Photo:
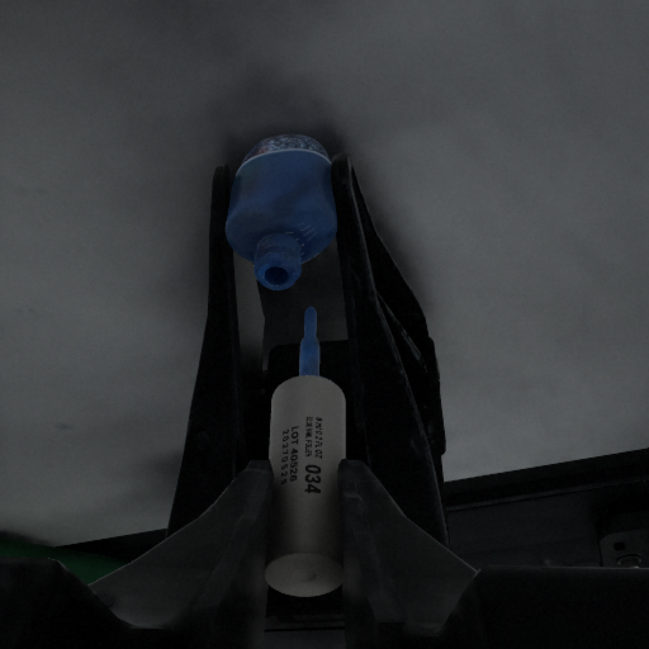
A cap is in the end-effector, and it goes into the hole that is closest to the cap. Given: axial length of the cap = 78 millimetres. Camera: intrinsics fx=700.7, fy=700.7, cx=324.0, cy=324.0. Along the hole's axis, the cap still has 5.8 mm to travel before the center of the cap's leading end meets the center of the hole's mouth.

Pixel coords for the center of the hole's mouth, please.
(276, 276)

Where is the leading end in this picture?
(310, 308)

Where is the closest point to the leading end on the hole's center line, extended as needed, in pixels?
(275, 291)

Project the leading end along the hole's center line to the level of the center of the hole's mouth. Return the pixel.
(311, 293)

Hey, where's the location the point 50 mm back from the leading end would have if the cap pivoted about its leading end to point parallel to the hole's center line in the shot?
(306, 474)

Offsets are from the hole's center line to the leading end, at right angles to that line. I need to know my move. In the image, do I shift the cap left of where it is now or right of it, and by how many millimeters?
Left of it, 9.4 mm

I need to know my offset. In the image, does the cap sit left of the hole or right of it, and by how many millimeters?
Right of it, 9.4 mm

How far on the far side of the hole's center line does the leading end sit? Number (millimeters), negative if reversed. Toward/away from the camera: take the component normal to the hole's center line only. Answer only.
5.5

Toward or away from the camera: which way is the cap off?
Away from the camera

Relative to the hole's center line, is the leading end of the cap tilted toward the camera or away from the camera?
Away

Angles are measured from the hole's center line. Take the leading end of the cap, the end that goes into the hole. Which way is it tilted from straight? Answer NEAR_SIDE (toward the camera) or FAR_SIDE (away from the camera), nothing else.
FAR_SIDE
